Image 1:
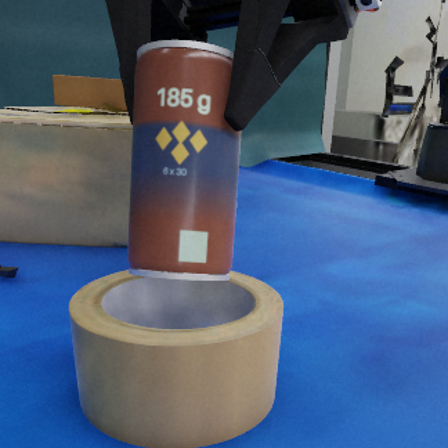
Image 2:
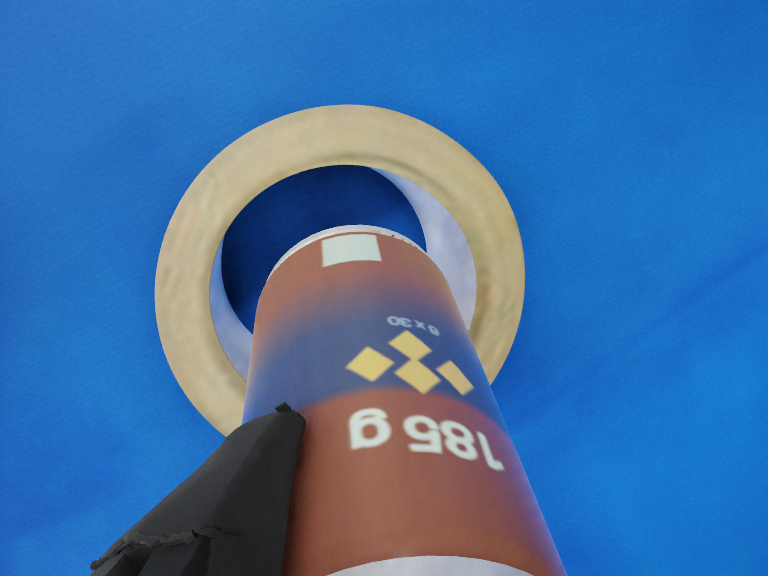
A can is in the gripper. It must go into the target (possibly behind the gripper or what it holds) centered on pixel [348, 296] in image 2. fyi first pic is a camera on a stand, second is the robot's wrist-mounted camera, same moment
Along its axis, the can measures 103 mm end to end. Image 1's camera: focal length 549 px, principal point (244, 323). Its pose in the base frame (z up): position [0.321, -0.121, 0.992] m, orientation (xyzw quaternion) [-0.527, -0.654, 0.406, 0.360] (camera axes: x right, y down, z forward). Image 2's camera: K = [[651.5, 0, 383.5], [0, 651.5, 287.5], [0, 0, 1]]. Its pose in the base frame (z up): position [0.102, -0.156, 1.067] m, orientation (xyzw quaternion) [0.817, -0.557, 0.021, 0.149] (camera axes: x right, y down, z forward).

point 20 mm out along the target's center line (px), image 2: (360, 314)
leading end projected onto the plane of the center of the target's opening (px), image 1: (179, 298)
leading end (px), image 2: (354, 310)

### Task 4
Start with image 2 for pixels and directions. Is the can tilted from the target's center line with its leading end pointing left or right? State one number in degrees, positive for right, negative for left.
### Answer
5

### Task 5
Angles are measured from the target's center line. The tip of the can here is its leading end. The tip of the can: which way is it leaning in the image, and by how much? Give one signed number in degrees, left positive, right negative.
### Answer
-5°

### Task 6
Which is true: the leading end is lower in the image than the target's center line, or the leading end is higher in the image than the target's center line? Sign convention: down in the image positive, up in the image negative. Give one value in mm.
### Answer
1
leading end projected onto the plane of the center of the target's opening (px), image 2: (348, 300)
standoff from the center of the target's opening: 12 mm
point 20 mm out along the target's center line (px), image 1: (179, 261)

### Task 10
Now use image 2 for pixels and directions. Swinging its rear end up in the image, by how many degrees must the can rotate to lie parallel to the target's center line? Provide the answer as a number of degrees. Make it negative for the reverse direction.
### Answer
16
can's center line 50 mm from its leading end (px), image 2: (371, 435)
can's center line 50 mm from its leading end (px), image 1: (185, 174)
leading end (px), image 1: (179, 276)
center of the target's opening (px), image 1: (179, 299)
